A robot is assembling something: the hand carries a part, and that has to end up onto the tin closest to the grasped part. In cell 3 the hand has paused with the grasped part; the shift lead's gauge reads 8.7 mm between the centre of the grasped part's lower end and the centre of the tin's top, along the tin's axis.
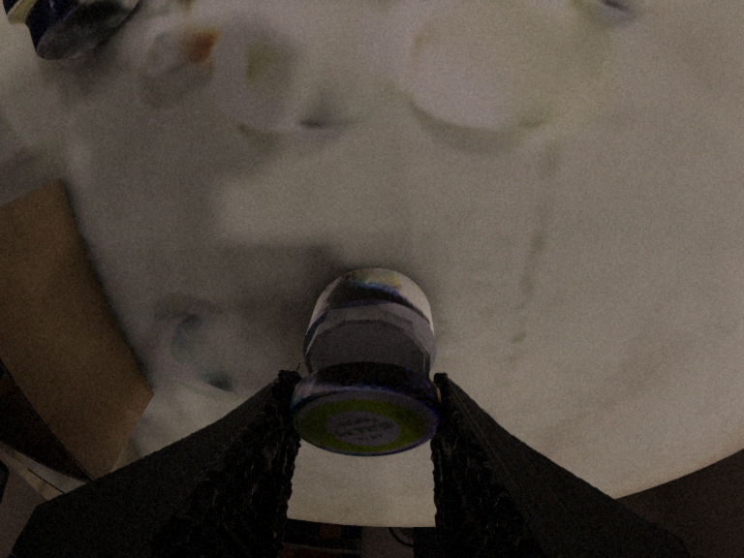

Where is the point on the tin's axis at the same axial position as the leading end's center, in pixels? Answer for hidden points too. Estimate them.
[365, 392]

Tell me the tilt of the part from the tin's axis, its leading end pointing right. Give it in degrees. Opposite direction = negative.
-1

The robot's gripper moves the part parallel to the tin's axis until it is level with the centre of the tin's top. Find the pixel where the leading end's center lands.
[366, 383]

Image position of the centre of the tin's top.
[367, 369]

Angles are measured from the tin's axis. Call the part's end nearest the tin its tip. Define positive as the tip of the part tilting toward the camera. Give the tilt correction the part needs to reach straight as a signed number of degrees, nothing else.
-9

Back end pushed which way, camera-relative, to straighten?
Toward the camera.

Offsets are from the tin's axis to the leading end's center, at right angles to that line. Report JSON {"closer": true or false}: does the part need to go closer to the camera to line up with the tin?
{"closer": true}

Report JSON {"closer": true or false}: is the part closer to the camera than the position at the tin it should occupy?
{"closer": false}

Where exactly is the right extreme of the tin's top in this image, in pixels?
[430, 373]

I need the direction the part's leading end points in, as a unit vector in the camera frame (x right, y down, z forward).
[0.02, -0.62, 0.79]

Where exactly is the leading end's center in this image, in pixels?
[365, 406]
